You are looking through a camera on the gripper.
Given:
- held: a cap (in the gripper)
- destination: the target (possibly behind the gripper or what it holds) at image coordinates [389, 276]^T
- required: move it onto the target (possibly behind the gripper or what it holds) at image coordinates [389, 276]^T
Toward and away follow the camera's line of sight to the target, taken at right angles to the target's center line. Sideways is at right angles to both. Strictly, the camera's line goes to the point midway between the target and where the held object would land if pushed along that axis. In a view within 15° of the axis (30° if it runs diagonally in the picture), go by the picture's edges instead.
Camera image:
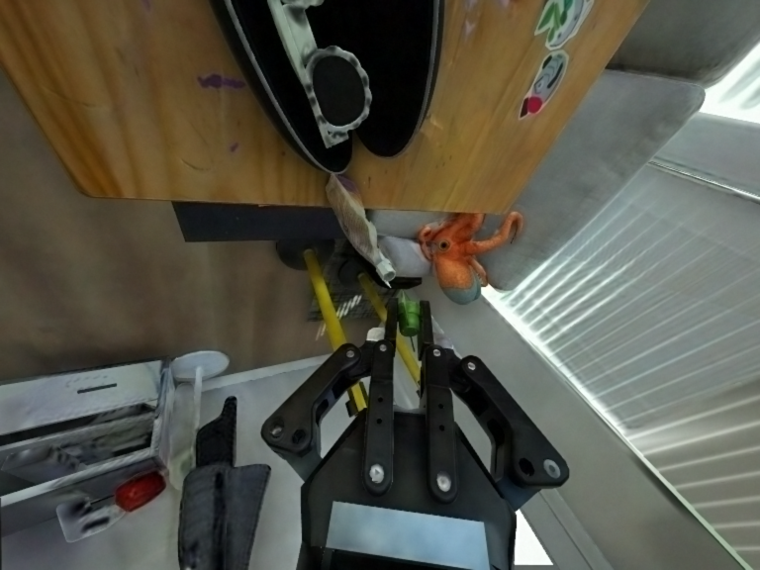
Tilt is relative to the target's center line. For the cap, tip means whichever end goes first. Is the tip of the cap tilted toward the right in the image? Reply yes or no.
yes
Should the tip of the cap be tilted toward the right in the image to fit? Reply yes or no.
no
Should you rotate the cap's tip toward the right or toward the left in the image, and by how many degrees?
Toward the left, 23°
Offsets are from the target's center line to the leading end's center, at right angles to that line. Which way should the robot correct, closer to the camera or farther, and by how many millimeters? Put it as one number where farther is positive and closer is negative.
-3.9 mm
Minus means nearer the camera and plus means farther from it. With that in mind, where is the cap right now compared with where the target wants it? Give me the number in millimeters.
+3.9 mm
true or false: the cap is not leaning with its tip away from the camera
false
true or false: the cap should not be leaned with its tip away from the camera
true
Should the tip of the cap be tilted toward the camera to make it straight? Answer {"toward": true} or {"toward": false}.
{"toward": true}
